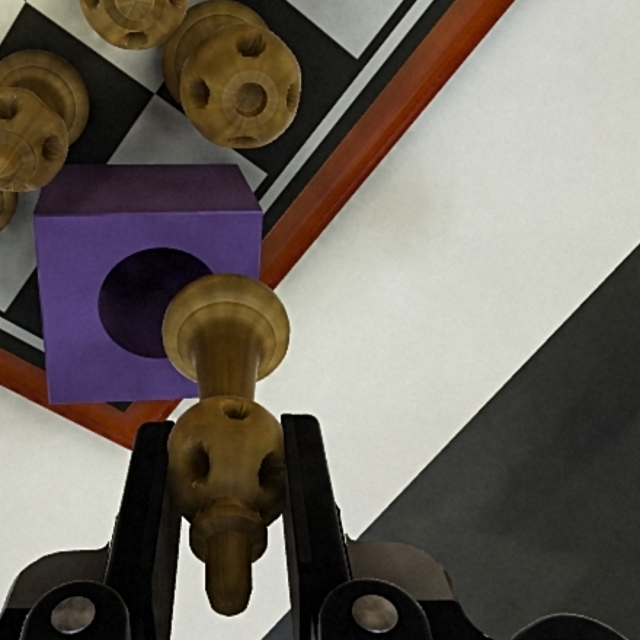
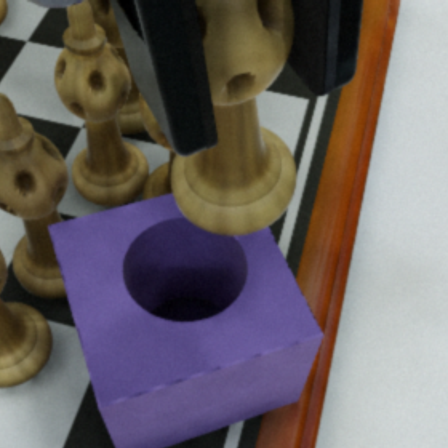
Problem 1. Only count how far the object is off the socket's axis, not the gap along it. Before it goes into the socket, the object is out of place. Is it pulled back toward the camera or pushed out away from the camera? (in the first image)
Pulled back

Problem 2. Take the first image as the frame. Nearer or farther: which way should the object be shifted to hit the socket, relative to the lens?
Farther

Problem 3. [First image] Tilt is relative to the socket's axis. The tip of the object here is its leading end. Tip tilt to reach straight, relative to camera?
3° away from the camera.

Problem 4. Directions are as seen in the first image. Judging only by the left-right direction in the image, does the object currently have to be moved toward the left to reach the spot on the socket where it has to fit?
Yes

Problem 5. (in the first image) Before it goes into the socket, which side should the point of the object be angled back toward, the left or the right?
It should be angled back toward the left.

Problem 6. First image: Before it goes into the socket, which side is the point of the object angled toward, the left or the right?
It's angled toward the right.

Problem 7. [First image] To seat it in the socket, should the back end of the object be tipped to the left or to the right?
right
